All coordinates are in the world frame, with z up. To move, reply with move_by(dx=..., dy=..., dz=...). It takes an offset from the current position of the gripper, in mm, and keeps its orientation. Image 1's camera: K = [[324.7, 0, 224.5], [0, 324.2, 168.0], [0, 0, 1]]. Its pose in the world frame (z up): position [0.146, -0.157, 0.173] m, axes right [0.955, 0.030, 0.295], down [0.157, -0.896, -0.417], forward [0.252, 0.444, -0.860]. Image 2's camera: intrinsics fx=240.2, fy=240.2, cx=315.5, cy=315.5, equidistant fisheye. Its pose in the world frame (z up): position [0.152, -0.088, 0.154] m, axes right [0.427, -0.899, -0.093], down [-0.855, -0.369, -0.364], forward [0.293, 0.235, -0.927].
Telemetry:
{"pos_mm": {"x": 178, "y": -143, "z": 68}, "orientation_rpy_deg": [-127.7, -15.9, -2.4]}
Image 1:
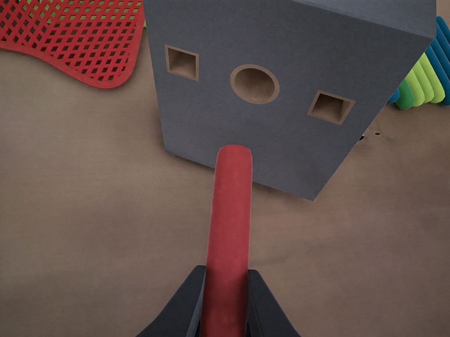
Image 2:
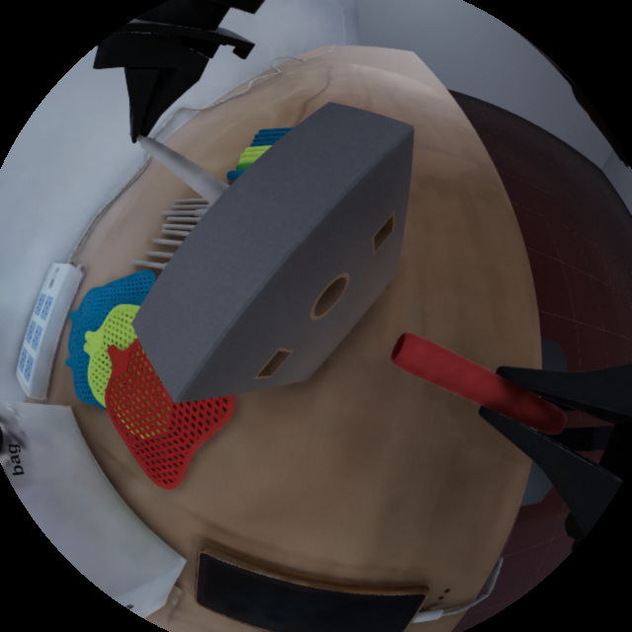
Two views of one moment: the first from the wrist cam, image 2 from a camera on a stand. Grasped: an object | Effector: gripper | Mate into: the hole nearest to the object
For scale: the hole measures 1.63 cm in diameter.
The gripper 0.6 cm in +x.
move_by(dx=6, dy=0, dz=0)
